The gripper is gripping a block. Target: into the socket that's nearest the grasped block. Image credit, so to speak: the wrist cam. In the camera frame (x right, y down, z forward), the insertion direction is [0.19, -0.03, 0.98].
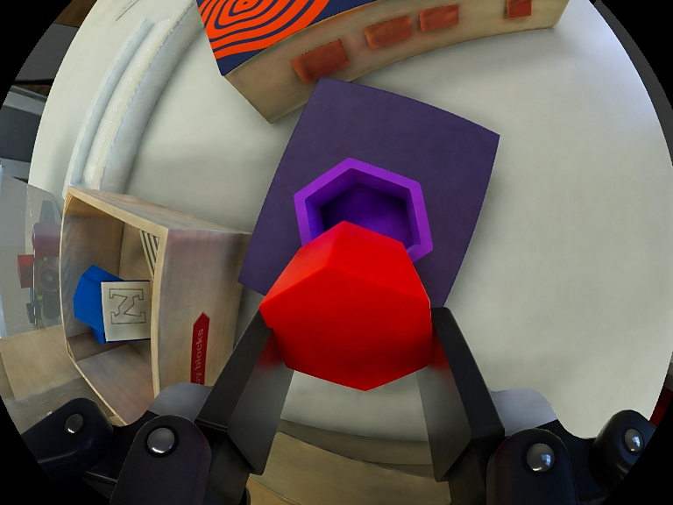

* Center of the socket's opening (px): (361, 220)
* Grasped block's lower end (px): (355, 268)

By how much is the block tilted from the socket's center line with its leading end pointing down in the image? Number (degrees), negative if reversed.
-18

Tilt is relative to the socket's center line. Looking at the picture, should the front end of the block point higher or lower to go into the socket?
lower

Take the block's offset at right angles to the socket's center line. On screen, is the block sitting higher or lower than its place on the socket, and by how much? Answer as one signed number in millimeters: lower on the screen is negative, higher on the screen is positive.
-17 mm

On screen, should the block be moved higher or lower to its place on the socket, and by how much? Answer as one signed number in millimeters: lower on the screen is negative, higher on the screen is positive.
+17 mm

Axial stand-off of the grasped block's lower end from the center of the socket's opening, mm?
Can't tell exactly from nearly end-on: about 3 to 14 mm. A side view would help.
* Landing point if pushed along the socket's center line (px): (357, 267)
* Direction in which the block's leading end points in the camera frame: [0.10, -0.33, 0.94]
